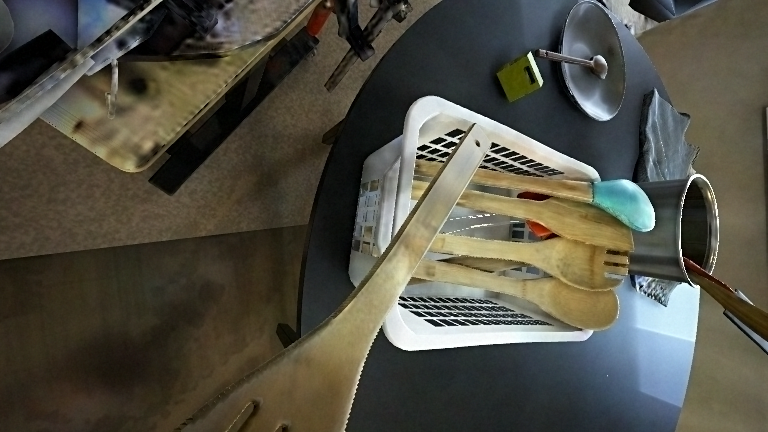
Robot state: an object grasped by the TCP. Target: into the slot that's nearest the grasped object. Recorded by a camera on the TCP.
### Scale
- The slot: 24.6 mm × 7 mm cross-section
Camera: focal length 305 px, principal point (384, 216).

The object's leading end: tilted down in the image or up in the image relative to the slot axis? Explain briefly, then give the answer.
Leading end at (481, 134)
50 mm back along its center line: (460, 164)
If it were straight, that would be at (464, 160)
The difference has a component of 4.3 px down in the image
At about 1.28 px/mm, that's 4.3 / 1.28 = 3.4 mm
Its back end leans asin(3.4 / 50) = 4° that way, so its leading end points up in the image
So: Up
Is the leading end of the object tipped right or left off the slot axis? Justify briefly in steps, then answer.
Leading end at (481, 134)
50 mm back along its center line: (460, 164)
If it were straight, that would be at (464, 160)
The difference has a component of 3.5 px left
At about 1.42 px/mm, that's 3.5 / 1.42 = 2.5 mm
Its back end leans asin(2.5 / 50) = 3° that way, so its leading end points right
So: Right
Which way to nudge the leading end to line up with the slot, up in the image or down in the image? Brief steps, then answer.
Leading end at (481, 134), slot at (529, 75)
Gap along the axis ≈ 223.8 mm
Pushed straight in, it lands at (521, 72)
Its miss has a component of 1.8 px up in the image
Scale that way ≈ 0.84 px/mm
Offset = 1.8 / 0.84 = 2.1 mm
So: Down
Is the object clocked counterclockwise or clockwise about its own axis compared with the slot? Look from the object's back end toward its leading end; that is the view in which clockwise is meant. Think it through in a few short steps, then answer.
Across its leading end, its midline runs from (473, 123) to (489, 145)
Matched to the slot, that would run from (475, 122) to (487, 146)
So it's rolled about 8° counterclockwise
So: Counterclockwise
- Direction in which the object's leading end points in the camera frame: [0.50, -0.59, 0.63]
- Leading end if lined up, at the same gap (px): (494, 139)
